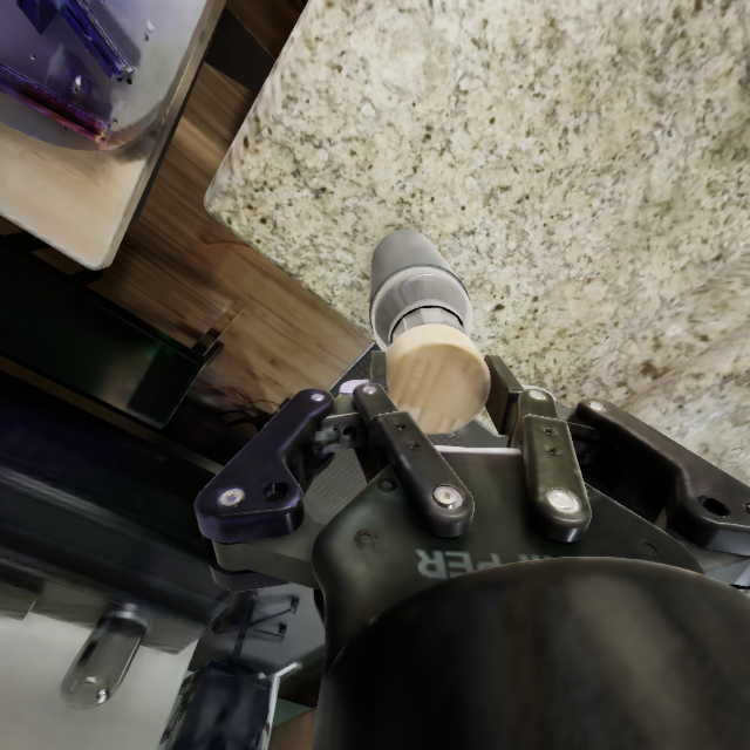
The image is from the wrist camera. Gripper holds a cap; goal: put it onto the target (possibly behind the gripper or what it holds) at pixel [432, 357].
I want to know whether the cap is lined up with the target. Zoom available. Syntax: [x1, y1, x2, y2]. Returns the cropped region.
[320, 290, 510, 480]
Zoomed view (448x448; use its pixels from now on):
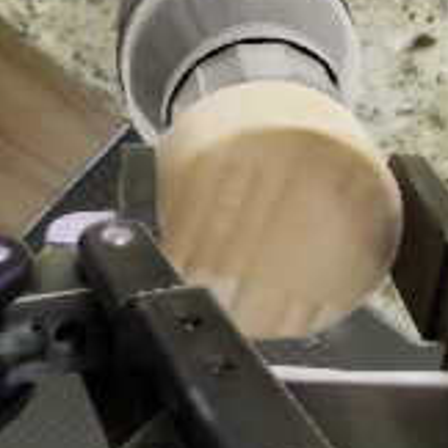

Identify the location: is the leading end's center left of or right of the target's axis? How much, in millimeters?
Left, 3.2 mm

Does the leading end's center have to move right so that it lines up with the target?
Yes

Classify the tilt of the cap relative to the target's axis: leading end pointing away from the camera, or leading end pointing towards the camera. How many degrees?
Away, 3 degrees

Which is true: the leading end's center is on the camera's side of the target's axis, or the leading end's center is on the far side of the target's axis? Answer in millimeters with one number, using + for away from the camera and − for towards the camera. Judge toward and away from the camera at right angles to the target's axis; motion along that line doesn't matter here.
-1.8

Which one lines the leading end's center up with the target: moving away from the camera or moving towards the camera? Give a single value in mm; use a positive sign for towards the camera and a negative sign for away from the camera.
-1.8

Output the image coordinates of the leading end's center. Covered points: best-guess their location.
[259, 187]

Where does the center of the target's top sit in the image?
[266, 158]

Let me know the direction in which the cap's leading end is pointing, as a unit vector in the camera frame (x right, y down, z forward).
[0.01, -0.45, 0.89]

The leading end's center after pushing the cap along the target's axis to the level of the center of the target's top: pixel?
[251, 155]

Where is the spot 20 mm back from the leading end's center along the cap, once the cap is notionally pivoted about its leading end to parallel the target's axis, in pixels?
[273, 237]

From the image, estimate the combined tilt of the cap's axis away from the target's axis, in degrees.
4 degrees
